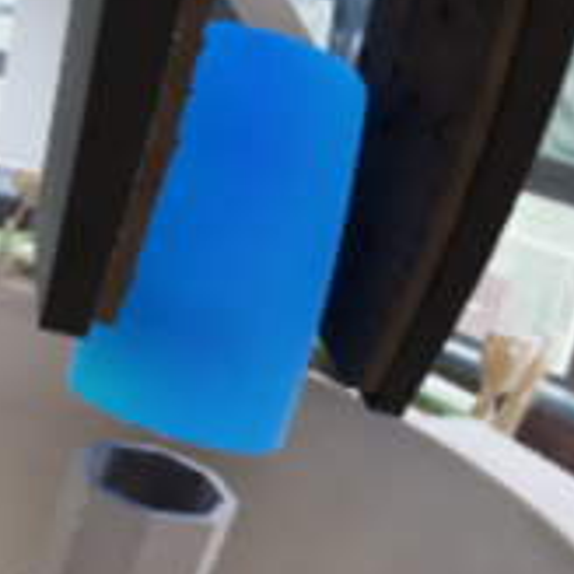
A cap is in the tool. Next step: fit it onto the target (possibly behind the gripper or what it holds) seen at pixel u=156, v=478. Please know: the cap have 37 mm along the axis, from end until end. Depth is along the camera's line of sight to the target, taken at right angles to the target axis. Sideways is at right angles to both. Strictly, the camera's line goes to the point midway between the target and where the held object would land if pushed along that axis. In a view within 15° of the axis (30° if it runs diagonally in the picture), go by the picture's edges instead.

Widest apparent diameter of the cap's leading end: 224 px
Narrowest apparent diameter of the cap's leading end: 48 px
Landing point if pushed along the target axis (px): (152, 477)
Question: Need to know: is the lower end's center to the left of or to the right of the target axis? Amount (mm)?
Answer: Left, 1 mm
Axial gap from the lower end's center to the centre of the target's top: 8 mm
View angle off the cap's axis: 78°
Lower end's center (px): (174, 410)
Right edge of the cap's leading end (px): (280, 443)
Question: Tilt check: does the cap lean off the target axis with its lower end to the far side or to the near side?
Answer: Near side
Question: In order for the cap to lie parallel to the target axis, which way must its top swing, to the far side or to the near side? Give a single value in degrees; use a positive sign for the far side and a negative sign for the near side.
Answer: -5
